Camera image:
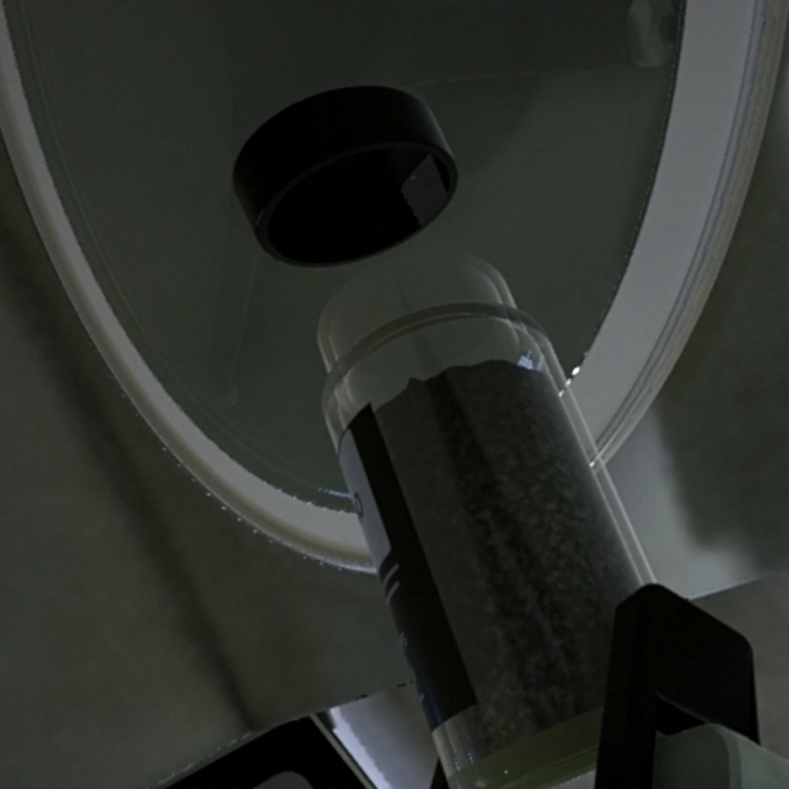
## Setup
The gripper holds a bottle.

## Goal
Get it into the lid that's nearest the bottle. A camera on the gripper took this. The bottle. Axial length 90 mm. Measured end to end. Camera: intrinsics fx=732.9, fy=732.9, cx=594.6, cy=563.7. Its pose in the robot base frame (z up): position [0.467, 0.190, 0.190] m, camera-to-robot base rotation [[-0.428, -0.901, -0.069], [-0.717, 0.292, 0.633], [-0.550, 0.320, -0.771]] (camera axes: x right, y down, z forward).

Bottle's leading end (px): (417, 323)
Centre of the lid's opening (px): (362, 210)
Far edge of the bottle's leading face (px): (438, 373)
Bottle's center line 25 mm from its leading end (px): (460, 433)
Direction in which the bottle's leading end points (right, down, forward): [-0.38, -0.89, 0.25]
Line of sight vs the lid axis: 63 degrees
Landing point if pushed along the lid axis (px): (345, 169)
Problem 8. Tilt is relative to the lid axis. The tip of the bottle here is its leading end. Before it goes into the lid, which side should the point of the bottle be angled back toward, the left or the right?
It should be angled back toward the left.
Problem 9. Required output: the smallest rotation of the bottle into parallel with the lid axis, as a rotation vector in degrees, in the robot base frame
[0, -15, -10]
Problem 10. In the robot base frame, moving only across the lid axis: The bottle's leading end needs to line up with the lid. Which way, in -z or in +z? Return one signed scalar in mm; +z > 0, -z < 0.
-11.6
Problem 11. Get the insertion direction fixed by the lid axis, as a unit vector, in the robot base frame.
[1.00, 0.00, -0.02]
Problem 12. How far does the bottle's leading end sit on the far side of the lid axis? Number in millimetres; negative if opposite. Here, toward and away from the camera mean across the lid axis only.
-16.6
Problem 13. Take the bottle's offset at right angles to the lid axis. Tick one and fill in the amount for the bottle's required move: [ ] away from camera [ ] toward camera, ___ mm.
Away from camera, 16.6 mm
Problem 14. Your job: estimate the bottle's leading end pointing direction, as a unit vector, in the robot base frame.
[0.95, 0.17, -0.27]
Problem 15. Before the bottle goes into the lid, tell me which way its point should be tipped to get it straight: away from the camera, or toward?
Toward
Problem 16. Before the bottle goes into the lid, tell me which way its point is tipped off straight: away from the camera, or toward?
Away
